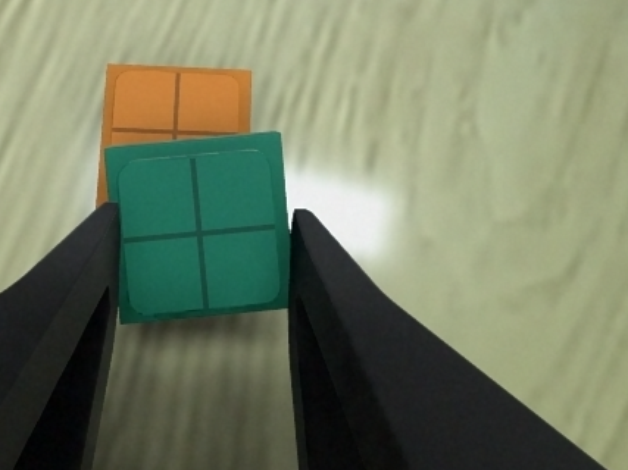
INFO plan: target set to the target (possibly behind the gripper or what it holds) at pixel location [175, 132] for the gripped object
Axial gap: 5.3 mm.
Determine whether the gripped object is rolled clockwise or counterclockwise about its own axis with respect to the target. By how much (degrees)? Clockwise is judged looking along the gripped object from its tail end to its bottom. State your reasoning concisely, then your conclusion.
Across its bottom, its midline runs from [119, 227] to [283, 212]
Matched to the target, that would run from [118, 217] to [283, 223]
So it's rolled about 7° counterclockwise
Final answer: counterclockwise, 7 deg
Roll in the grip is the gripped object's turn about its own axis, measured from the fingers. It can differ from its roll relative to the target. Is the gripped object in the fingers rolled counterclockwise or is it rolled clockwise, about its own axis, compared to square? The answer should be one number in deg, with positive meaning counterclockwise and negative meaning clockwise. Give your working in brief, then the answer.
Across its bottom, its midline runs from [119, 227] to [283, 212]
Square in the fingers, that would run from [118, 217] to [283, 223]
So it's rolled about 7° counterclockwise
Final answer: 7
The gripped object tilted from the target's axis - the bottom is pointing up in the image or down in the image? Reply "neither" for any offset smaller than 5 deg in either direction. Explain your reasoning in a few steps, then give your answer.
Bottom at [201, 220]
10 mm back along its center line: [200, 229]
If it were straight, that would be at [201, 214]
The difference has a component of 14.8 px down in the image
At about 5.68 px/mm, that's 14.8 / 5.68 = 2.6 mm
Its tail end leans asin(2.6 / 10) = 15° that way, so its bottom points up in the image
Final answer: up
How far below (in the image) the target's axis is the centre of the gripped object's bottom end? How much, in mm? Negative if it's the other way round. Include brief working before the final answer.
Bottom at [201, 220], target at [175, 132]
Gap along the axis ≈ 5.3 mm
Pushed straight on, it lands at [201, 223]
Its miss has a component of 90.7 px down in the image
Scale that way ≈ 4.87 px/mm
Offset = 90.7 / 4.87 = 18.6 mm
Final answer: 18.6
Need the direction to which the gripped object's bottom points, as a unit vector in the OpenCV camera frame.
[-0.02, -0.02, 1.00]
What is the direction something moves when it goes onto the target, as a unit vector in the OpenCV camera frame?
[-0.04, 0.24, 0.97]
